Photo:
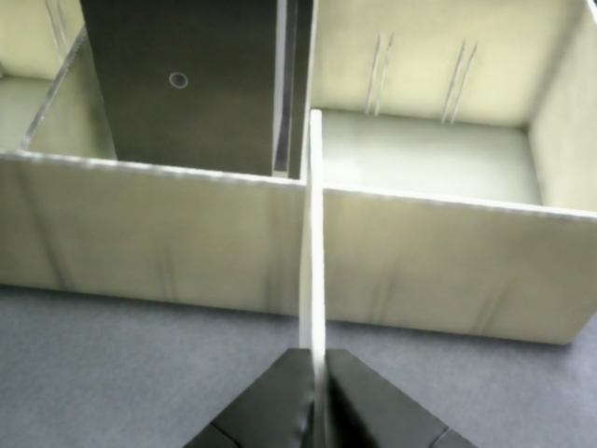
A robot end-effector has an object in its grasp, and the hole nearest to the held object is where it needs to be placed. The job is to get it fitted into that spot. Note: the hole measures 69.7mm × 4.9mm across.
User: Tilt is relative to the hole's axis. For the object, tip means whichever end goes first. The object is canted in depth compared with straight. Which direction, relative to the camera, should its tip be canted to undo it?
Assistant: Away from the camera

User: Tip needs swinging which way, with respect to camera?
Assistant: Away from the camera.

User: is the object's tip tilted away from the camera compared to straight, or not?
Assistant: no

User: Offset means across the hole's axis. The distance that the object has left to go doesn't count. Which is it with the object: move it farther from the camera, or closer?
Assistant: Move it farther from the camera, 1.2 mm.

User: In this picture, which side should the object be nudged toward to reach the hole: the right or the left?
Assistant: It should be nudged toward the left.

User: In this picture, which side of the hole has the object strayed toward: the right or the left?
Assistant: It has strayed toward the right.

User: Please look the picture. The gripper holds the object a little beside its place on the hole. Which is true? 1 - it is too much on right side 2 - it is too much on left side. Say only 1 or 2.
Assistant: 1

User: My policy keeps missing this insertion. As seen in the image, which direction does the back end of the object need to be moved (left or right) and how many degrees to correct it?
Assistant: Left, 5 degrees

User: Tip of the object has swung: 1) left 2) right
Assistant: 1
